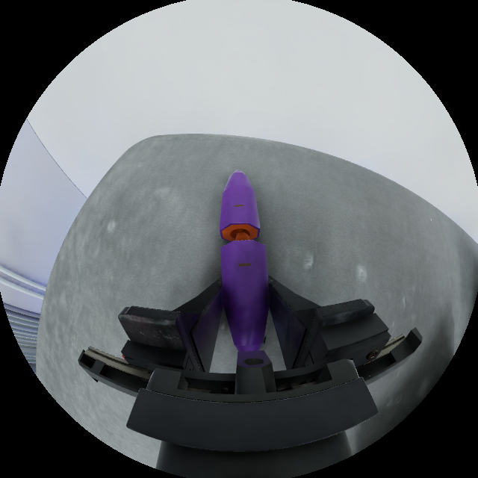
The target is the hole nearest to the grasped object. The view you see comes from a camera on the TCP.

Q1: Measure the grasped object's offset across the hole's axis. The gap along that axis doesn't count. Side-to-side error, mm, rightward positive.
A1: 1.8 mm
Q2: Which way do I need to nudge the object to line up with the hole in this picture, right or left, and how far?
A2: Left, 1.8 mm
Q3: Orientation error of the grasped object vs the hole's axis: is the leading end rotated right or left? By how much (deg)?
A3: left, 1.3°
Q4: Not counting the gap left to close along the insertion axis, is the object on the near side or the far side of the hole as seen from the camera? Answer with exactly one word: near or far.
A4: near
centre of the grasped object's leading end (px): (242, 233)
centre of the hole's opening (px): (240, 233)
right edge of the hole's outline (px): (249, 233)
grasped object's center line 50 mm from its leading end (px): (245, 294)
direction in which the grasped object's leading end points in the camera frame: [-0.04, -0.88, 0.47]
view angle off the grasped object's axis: 60.4°
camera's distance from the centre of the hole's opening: 14.5 cm
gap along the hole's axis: 2.2 mm
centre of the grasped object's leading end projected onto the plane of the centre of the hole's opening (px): (242, 231)
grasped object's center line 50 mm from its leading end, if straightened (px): (244, 294)
